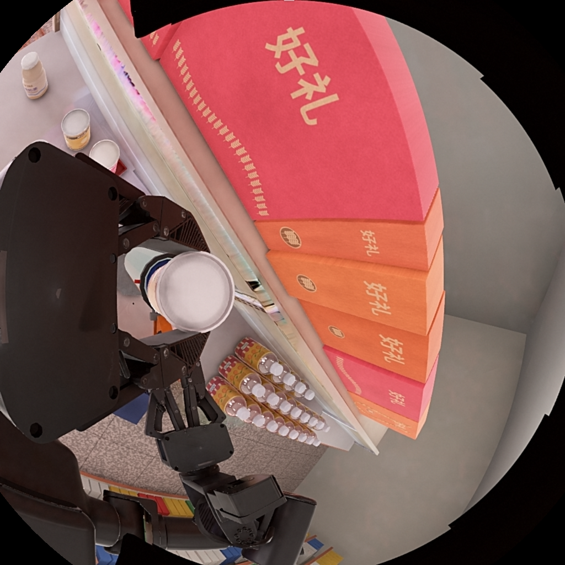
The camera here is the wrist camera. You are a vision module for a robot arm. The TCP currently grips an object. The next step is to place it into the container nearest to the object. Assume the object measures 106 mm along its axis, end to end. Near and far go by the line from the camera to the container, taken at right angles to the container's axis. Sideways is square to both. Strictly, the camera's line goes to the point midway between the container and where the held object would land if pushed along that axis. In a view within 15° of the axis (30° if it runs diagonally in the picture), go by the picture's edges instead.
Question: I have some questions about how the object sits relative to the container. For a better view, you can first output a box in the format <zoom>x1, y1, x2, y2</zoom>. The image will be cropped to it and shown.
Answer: <zoom>120, 220, 250, 350</zoom>
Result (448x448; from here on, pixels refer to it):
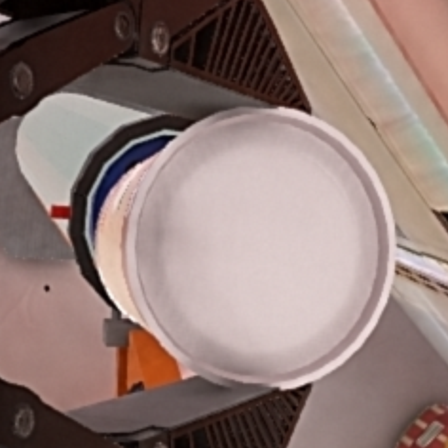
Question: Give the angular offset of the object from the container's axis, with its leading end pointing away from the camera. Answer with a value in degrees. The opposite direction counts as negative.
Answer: 12
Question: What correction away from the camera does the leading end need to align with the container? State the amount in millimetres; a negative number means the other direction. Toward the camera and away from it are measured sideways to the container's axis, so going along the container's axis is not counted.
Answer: 3
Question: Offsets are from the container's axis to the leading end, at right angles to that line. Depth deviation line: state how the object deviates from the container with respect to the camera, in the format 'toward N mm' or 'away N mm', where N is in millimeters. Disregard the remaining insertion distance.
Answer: toward 3 mm
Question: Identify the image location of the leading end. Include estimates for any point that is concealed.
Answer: (183, 244)
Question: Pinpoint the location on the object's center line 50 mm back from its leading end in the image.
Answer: (214, 246)
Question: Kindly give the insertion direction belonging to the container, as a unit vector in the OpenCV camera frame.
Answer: [-0.66, -0.17, 0.73]
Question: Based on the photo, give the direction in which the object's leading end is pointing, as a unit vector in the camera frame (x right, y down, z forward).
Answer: [-0.58, 0.02, 0.81]
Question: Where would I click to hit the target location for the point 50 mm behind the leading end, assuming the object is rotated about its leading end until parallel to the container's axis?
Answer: (233, 280)
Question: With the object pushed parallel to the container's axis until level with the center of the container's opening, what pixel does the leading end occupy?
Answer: (158, 225)
